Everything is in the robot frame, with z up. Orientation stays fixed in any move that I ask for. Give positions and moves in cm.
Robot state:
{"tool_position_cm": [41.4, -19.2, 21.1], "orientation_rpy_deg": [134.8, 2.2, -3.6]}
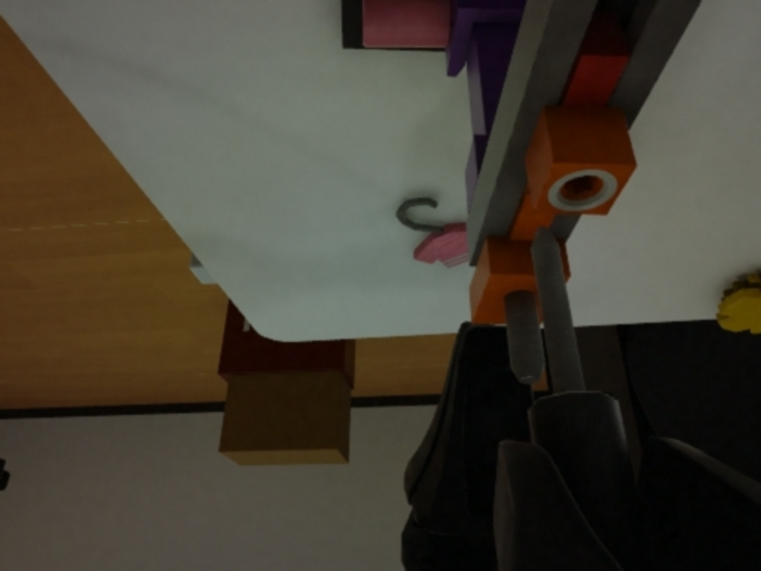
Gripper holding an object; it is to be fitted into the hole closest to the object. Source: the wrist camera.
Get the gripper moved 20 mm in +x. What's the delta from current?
[2.0, 0.0, 0.0]
